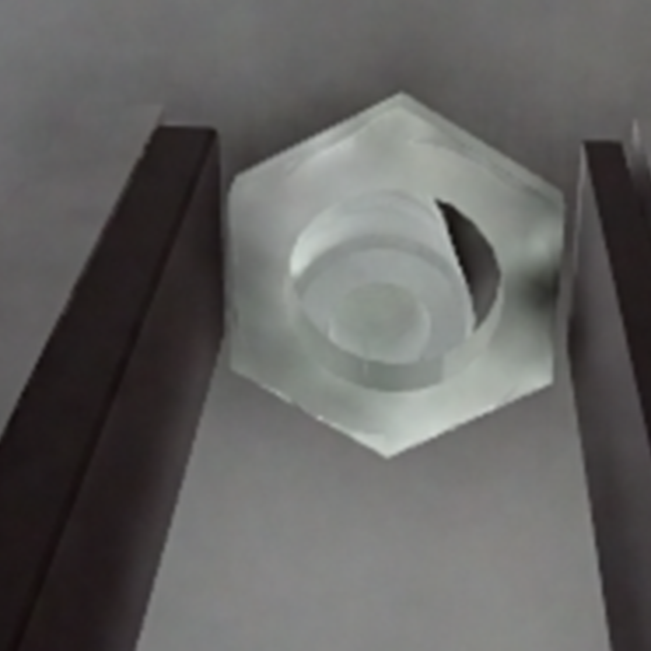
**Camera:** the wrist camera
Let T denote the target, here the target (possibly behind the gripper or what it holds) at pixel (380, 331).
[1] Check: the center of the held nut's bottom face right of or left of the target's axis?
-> right
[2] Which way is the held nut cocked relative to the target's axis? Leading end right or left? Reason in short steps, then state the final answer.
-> Leading end at x=396, y=267
10 mm back along its center line: x=387, y=344
If it were straight, that would be at x=410, y=329
The difference has a component of 25.2 px left
At about 20.93 px/mm, that's 25.2 / 20.93 = 1.2 mm
Its back end leans asin(1.2 / 10) = 7° that way, so its leading end points right
=> right
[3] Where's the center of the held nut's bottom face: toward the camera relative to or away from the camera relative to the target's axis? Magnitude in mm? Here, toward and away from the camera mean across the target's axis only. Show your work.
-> Leading end at x=396, y=267, target at x=380, y=331
Gap along the axis ≈ 3.1 mm
Pushed straight on, it lands at x=392, y=251
Its miss has a component of 76.1 px toward the camera
Scale that way ≈ 16.83 px/mm
Offset = 76.1 / 16.83 = 4.5 mm
=> toward, 4.5 mm
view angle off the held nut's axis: 22°
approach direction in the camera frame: [-0.09, -0.28, 0.96]
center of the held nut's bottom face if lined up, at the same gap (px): x=383, y=350
